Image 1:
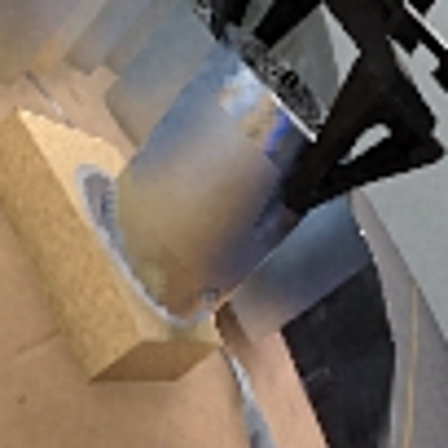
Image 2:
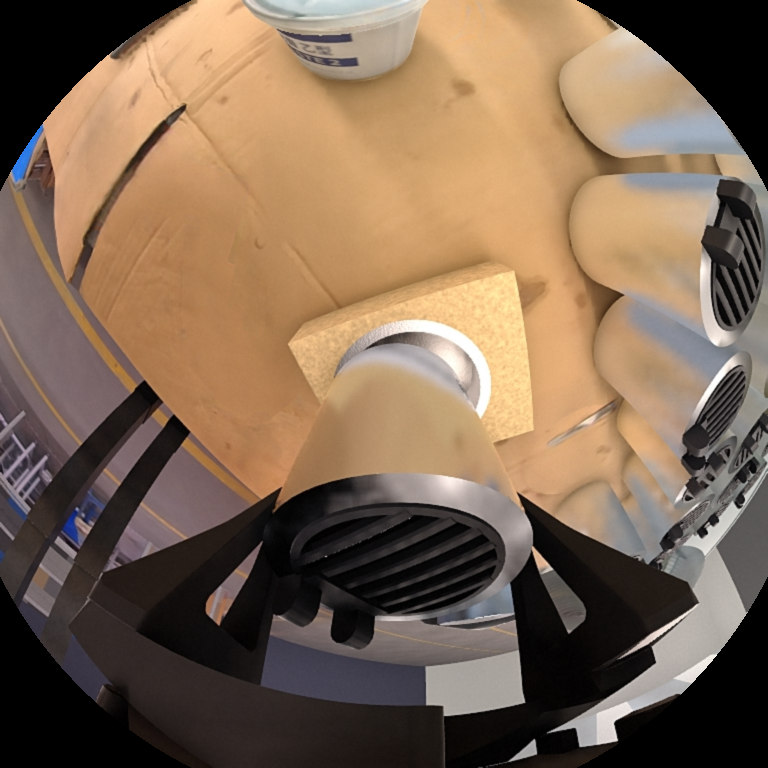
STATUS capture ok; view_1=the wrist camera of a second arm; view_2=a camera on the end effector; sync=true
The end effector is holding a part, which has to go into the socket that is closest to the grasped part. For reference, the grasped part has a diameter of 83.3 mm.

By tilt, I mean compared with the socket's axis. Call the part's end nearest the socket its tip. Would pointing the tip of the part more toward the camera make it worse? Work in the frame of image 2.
No
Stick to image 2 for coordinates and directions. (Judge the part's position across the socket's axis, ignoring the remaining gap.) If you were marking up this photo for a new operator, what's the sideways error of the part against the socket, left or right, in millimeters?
Left, 10 mm
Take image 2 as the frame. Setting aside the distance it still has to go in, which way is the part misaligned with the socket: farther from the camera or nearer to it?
Farther
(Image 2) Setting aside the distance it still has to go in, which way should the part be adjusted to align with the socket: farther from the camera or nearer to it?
Nearer
